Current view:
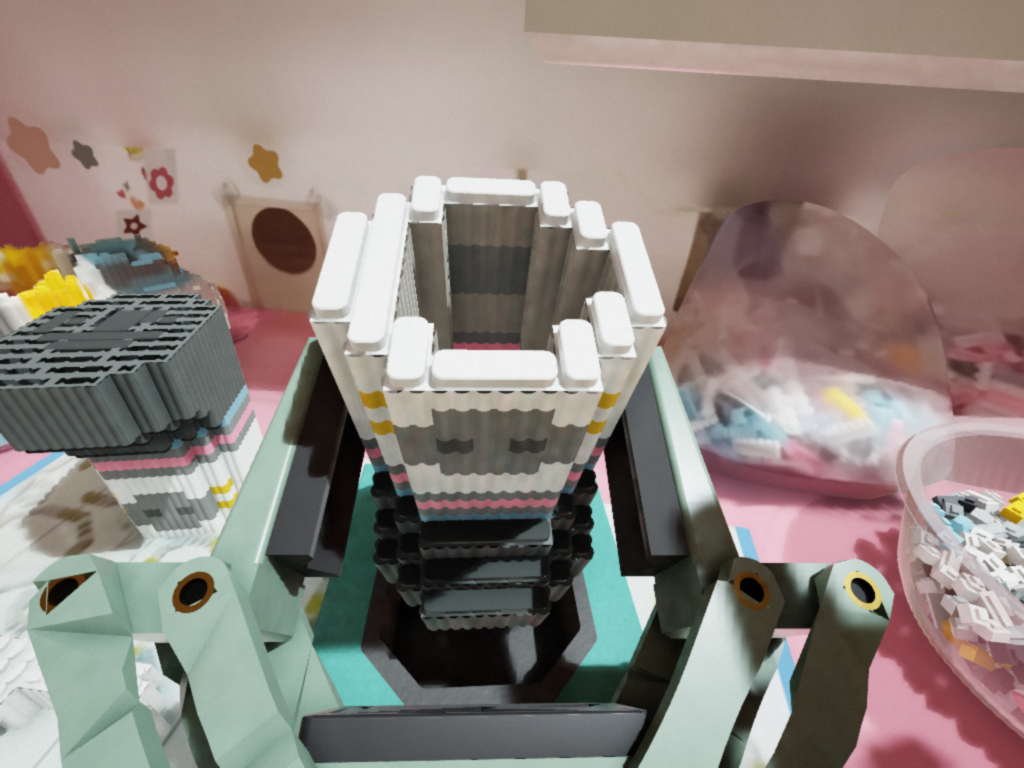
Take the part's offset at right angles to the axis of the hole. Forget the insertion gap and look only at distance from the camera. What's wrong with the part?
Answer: Too far from the camera.
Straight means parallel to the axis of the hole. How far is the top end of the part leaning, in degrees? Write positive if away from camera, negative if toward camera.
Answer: -23°
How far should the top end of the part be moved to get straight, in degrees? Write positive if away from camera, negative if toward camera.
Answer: +23°
